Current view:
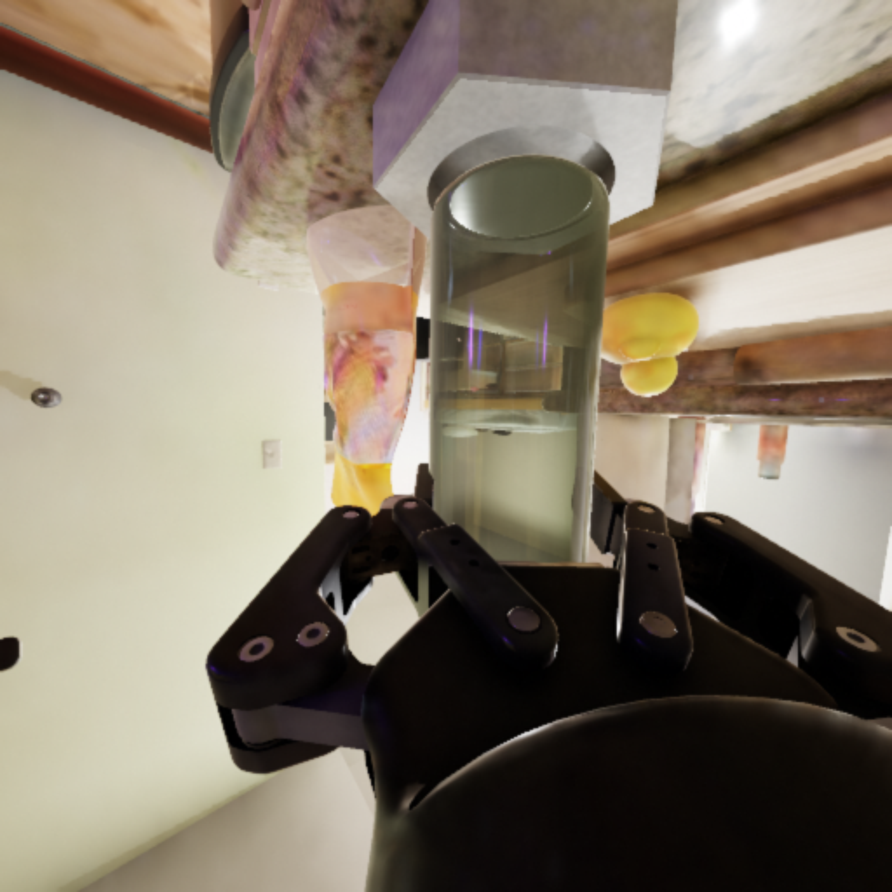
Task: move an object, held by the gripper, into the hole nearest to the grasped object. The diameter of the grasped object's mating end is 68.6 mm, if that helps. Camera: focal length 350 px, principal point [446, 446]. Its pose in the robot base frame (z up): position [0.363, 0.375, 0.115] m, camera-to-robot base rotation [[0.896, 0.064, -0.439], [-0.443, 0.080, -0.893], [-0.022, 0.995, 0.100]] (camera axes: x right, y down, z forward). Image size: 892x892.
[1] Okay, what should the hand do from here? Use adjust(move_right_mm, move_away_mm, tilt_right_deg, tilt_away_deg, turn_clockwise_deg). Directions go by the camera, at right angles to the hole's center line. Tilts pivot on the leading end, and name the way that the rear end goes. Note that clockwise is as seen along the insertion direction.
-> adjust(-0.2, 0.0, 0, -1, 0)
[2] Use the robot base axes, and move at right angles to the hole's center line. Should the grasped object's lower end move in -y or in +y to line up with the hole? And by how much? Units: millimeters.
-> +y, 0.1 mm
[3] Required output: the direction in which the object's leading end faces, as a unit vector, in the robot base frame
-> [0.00, 0.02, -1.00]
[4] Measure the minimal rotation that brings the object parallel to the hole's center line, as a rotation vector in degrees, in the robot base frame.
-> [-1, 0, 0]
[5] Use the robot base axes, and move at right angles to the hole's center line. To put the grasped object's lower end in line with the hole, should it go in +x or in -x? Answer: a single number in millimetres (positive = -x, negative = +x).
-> 0.1
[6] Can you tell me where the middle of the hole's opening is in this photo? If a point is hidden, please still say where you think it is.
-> [516, 197]
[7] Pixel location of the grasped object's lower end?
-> [516, 205]
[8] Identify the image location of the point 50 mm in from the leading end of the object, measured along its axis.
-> [512, 334]
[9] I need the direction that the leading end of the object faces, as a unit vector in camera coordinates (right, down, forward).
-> [0.01, -0.99, -0.12]
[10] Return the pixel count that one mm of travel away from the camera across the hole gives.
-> 1.5
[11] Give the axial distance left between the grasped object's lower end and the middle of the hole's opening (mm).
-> 2.7 mm
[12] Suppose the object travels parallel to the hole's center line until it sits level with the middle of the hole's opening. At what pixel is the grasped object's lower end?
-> [517, 198]
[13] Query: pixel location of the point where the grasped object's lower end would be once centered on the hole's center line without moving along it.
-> [516, 205]
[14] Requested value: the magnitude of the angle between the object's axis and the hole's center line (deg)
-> 1 degree
